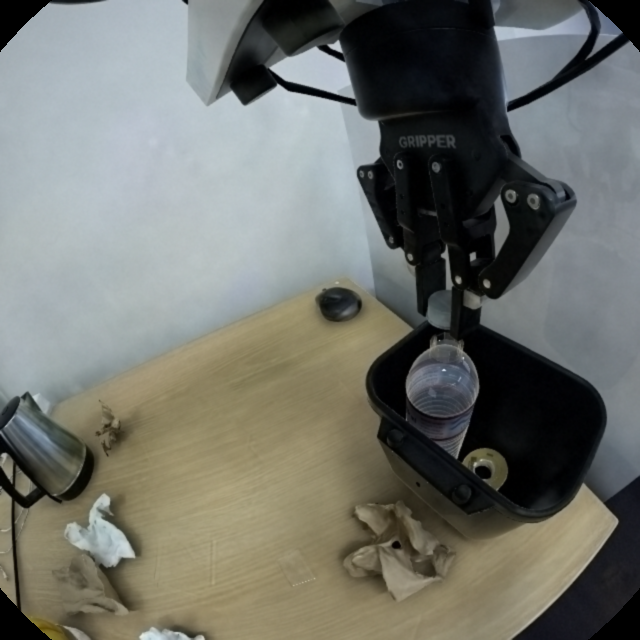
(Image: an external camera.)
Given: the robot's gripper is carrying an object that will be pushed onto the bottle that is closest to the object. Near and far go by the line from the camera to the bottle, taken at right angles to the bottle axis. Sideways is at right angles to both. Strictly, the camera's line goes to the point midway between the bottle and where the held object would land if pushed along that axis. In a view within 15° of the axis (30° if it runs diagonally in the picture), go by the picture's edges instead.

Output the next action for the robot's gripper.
Shift the object 6.4 mm further from the camera. Then push it straight on.
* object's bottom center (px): (448, 315)
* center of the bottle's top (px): (446, 341)
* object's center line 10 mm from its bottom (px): (448, 303)
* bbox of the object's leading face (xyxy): [426, 303, 469, 330]
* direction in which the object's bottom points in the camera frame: [0.21, 0.79, 0.57]
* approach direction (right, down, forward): [0.22, 0.79, 0.57]
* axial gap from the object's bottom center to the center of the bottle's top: 28.5 mm
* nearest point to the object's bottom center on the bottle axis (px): (449, 310)
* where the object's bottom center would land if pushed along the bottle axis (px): (445, 347)
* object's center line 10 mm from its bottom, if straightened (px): (448, 303)
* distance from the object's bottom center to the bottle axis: 6.4 mm
